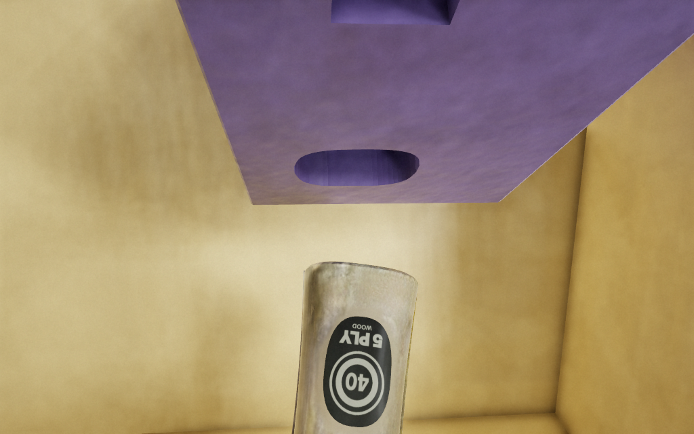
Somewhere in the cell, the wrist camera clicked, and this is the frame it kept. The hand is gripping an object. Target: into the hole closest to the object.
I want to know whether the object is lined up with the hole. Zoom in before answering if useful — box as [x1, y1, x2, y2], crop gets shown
[110, 34, 510, 434]
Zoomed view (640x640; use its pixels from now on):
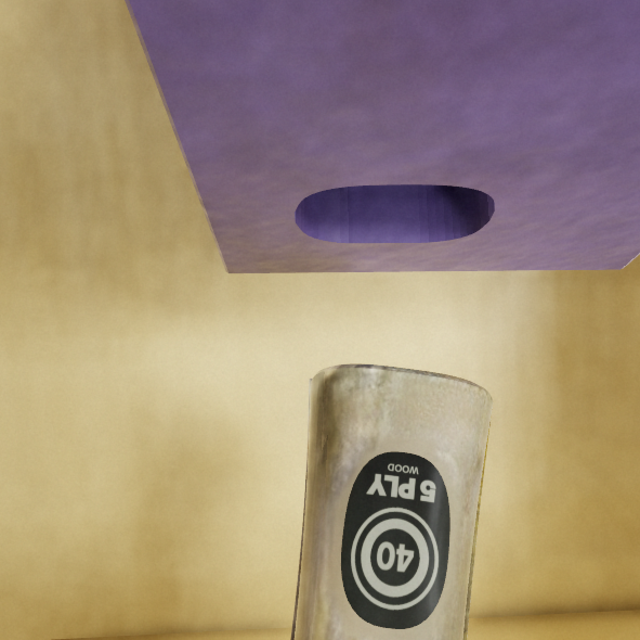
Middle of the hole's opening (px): (394, 217)
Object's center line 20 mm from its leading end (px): (387, 499)
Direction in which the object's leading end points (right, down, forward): [0.12, -0.85, 0.50]
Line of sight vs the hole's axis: 68 degrees
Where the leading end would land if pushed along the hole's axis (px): (393, 226)
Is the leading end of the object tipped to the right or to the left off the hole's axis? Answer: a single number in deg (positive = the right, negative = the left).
8
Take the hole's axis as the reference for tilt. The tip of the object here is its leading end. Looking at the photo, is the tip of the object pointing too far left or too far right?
It's pointing too far right.
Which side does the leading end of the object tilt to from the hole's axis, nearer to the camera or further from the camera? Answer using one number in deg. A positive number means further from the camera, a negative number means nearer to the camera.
14
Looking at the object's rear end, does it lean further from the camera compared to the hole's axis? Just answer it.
No
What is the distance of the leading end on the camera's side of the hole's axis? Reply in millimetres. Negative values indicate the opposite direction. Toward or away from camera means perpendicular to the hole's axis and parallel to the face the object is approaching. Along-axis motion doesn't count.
-4.8
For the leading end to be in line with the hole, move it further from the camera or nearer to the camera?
Nearer
